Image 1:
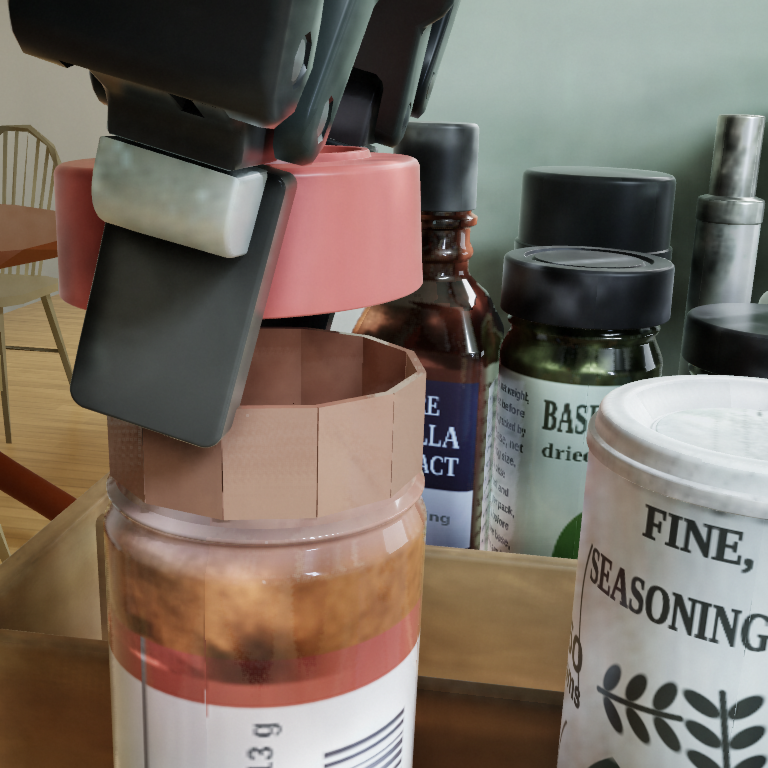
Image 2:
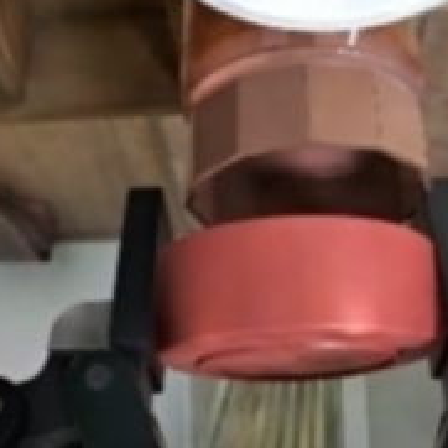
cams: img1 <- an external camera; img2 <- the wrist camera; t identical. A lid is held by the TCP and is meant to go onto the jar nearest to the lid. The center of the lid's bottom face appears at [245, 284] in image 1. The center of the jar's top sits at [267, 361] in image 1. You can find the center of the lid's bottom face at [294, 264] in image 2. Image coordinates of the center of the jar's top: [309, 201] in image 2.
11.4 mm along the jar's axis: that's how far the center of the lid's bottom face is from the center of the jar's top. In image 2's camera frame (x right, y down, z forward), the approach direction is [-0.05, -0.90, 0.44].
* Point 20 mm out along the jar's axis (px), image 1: [267, 234]
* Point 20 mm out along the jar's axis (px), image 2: [315, 298]
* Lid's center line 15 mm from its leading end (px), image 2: [297, 338]
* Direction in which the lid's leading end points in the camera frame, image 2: [-0.04, -0.91, 0.41]
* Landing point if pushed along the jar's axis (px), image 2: [291, 212]
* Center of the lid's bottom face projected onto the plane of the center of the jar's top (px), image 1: [245, 353]
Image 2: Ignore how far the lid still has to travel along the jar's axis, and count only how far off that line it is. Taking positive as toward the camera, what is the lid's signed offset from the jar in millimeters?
-5 mm
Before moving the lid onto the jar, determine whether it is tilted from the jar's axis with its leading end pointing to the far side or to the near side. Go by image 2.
Near side
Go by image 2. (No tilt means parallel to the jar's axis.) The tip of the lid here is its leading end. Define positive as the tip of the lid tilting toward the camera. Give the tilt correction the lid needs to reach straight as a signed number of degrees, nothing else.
-2
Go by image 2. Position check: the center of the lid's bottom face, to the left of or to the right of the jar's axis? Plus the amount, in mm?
4 mm left
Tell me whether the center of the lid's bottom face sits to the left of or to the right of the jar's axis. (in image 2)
Left
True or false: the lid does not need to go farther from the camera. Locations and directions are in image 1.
True
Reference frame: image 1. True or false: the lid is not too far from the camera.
False
